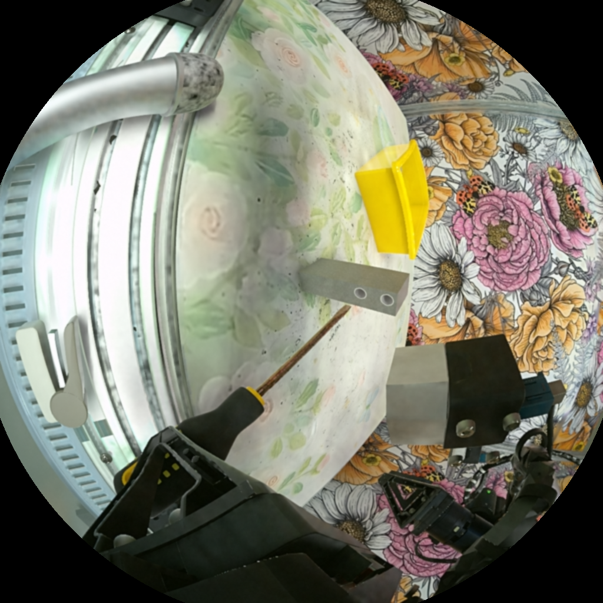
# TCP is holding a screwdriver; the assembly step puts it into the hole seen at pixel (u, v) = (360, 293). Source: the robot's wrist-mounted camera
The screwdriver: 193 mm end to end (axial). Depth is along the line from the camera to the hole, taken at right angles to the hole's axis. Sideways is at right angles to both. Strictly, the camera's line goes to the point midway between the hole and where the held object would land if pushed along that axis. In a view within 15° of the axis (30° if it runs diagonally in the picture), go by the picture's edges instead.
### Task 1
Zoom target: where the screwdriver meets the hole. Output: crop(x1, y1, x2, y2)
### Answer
crop(310, 240, 410, 340)
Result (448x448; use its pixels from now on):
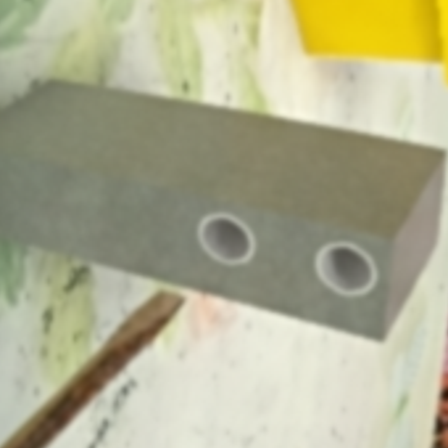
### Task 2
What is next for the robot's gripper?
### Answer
Shift the screwdriver 9 mm away from the camera. Then guide it straight in.
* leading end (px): (173, 294)
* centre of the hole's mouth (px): (226, 239)
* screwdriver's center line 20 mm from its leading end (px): (113, 356)
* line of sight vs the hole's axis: 39.0°
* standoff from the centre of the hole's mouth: 33 mm
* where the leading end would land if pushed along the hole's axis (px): (250, 211)
